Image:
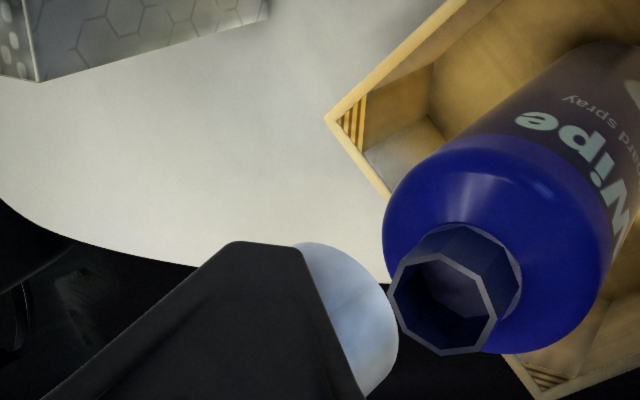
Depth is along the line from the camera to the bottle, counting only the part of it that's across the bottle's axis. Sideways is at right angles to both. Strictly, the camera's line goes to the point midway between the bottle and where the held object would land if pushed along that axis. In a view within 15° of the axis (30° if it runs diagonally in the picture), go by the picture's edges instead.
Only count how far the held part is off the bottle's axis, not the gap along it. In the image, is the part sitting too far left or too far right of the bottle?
Left
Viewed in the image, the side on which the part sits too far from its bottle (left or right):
Left
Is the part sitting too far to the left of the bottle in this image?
Yes
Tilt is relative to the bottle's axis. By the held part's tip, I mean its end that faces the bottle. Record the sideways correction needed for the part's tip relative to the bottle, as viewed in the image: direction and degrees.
Left, 3°
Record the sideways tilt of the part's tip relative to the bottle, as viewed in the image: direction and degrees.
Right, 3°
